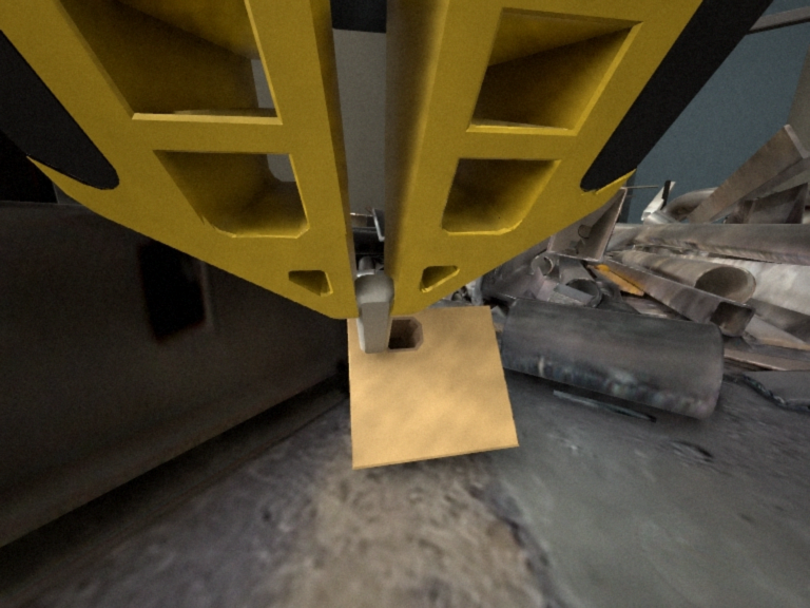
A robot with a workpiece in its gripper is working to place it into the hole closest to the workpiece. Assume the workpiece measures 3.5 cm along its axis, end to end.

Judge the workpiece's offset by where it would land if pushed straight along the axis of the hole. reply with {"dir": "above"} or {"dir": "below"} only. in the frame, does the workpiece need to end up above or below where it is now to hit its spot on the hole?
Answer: {"dir": "above"}
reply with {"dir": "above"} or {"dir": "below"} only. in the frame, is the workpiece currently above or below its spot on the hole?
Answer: {"dir": "below"}
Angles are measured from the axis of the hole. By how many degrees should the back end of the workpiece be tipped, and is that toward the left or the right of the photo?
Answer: 3°, toward the right.
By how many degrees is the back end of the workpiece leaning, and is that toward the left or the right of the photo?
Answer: 3°, toward the left.
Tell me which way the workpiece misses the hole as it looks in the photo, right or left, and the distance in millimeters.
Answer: Left, 7.6 millimeters
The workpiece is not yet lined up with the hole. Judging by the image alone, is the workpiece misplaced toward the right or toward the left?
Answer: Toward the left
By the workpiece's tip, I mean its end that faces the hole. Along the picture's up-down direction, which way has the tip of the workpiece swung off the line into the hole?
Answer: Downward
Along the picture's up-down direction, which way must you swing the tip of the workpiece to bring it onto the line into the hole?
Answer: Upward
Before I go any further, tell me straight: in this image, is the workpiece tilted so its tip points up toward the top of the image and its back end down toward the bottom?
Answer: No
